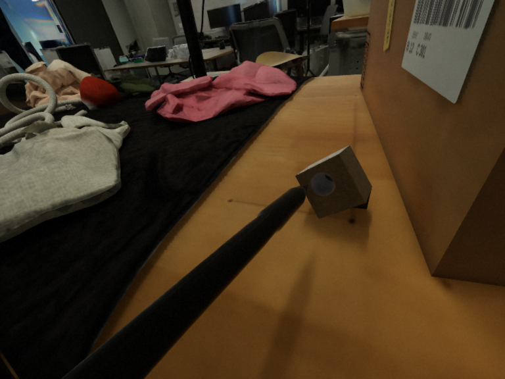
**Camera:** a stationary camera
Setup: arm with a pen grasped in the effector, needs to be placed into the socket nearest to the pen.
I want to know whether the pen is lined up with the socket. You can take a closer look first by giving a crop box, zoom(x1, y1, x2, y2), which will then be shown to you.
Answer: zoom(270, 140, 370, 240)
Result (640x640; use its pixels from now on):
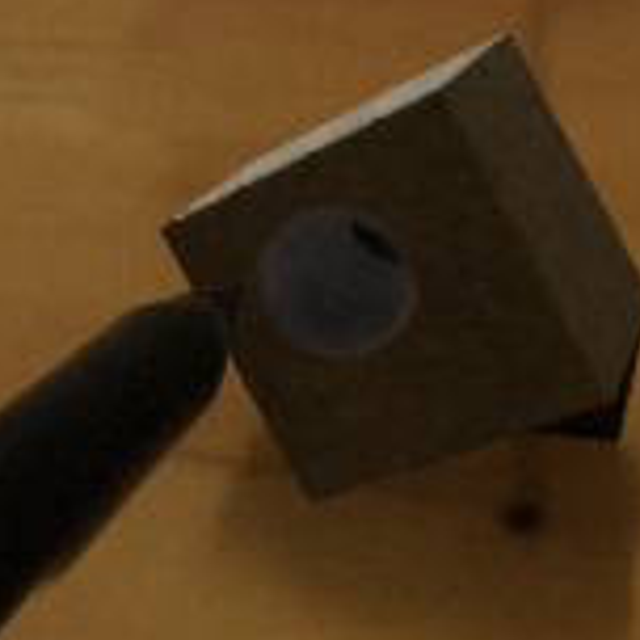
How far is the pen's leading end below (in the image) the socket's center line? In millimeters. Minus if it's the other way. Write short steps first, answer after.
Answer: Leading end at (234, 292), socket at (333, 283)
Gap along the axis ≈ 18.2 mm
Pushed straight in, it lands at (296, 238)
Its miss has a component of 38.0 px up in the image
Scale that way ≈ 9.64 px/mm
Offset = 38.0 / 9.64 = 3.9 mm
Answer: -3.9
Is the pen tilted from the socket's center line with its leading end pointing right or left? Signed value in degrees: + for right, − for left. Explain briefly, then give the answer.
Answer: Leading end at (234, 292)
30 mm back along its center line: (100, 420)
If it were straight, that would be at (95, 415)
The difference has a component of 5.1 px right
At about 13.11 px/mm, that's 5.1 / 13.11 = 0.4 mm
Its tail end leans asin(0.4 / 30) = 1° that way, so its leading end points left
Answer: -1
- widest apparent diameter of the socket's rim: 145 px
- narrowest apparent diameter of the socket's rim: 131 px
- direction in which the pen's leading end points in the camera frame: [0.52, -0.32, 0.79]
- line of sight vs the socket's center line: 23 deg
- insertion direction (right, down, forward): [0.53, -0.31, 0.79]
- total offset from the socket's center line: 5.7 mm
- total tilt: 1 deg
